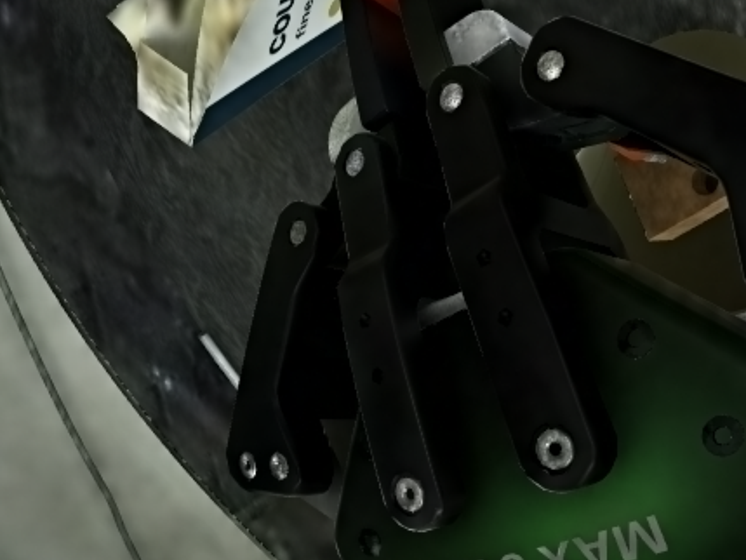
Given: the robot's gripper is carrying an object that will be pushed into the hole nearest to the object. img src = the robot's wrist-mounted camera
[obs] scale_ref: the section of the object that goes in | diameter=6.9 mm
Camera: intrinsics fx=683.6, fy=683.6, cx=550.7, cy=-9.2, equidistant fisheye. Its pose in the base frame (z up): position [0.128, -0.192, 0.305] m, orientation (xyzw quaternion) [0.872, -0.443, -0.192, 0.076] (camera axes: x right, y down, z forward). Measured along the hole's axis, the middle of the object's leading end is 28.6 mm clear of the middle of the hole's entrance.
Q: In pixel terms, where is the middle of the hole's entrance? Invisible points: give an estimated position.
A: (704, 180)

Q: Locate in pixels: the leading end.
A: (667, 161)

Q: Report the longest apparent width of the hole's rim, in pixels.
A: 30 px

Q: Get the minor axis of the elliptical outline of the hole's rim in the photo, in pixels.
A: 27 px

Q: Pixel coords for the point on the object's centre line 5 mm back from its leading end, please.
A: (661, 157)

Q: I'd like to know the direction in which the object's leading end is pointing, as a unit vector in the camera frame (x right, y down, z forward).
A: [0.55, 0.46, 0.69]

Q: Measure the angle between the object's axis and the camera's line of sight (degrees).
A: 30 degrees

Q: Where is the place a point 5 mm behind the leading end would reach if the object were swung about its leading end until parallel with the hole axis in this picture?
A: (660, 160)

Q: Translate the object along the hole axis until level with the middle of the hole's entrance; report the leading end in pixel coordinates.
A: (702, 166)

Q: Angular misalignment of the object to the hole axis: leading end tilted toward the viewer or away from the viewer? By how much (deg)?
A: Hard to tell from this view: somewhere between 18 degrees toward and 11 degrees away. A closer look or another angle would help.

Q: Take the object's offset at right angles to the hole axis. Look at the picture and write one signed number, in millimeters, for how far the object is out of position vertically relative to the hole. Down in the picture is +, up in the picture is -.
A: -5.3 mm

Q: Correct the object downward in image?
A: Yes

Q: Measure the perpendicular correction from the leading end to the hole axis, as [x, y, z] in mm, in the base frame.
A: [-2.3, -3.7, 3.7]

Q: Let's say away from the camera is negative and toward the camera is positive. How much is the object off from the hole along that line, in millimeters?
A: -2.2 mm

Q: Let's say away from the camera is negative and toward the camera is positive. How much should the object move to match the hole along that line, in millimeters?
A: +2.2 mm

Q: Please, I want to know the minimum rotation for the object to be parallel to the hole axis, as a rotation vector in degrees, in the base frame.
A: [6, -8, 5]

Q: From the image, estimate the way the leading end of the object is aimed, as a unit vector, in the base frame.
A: [-0.33, -0.69, -0.64]

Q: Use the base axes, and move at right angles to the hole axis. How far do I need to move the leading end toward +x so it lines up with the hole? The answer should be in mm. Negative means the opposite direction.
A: -2.3
